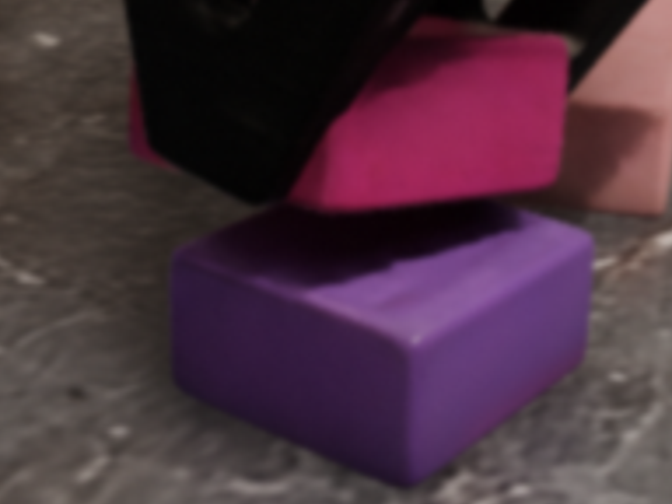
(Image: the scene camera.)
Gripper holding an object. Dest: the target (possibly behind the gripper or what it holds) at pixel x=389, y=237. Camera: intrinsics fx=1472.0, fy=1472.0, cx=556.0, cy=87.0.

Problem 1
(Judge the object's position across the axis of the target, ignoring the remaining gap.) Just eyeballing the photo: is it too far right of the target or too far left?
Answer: It's too far left.
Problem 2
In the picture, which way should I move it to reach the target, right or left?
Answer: right
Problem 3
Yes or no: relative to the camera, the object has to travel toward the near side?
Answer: Yes
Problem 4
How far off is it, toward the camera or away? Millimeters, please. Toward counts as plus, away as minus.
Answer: -4.1 mm
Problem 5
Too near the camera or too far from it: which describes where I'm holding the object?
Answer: Too far from it.
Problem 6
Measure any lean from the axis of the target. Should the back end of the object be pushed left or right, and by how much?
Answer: Left, 3°
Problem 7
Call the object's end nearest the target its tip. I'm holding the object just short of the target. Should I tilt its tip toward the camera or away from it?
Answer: Away from the camera.
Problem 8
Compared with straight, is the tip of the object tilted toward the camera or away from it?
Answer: The tip is tilted 12° toward the camera.
